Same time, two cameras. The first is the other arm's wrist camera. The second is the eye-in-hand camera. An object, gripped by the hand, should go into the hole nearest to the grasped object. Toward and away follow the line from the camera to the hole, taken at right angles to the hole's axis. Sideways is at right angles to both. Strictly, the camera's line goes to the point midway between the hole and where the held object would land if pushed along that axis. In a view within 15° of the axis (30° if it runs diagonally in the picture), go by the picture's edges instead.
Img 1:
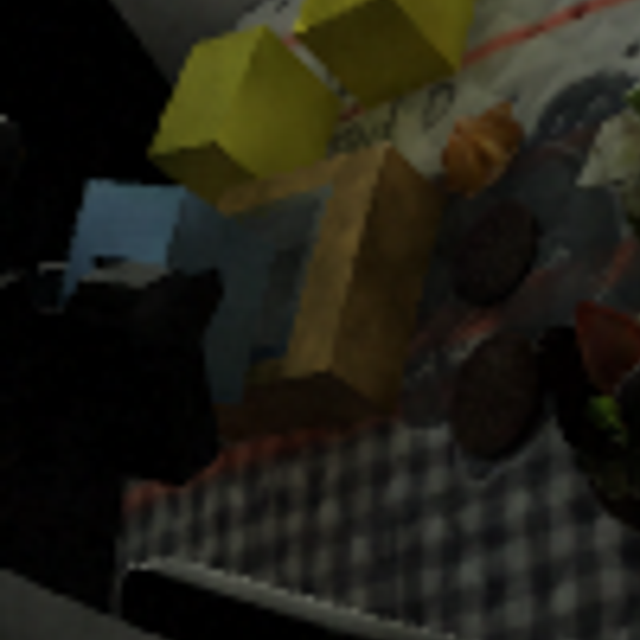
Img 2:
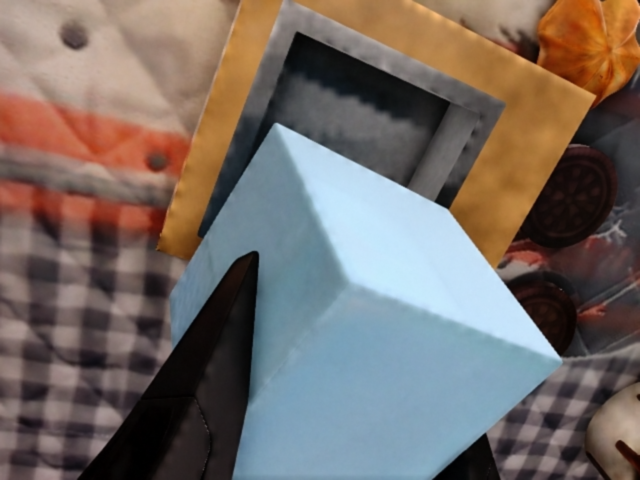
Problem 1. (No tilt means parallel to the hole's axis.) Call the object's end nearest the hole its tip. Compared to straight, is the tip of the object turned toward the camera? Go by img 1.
No

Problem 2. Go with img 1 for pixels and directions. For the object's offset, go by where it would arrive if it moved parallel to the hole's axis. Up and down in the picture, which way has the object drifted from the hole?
Down

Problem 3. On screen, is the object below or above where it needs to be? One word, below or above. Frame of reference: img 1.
below

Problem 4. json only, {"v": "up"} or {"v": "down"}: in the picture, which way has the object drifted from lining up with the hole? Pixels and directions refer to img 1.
{"v": "down"}

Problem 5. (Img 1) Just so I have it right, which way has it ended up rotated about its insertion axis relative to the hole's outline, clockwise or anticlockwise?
Clockwise

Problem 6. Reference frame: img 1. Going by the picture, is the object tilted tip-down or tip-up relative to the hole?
tip-up

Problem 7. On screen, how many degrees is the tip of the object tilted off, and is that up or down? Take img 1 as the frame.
4.6°, up

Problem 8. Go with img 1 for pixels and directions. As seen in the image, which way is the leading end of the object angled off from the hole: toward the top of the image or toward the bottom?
top
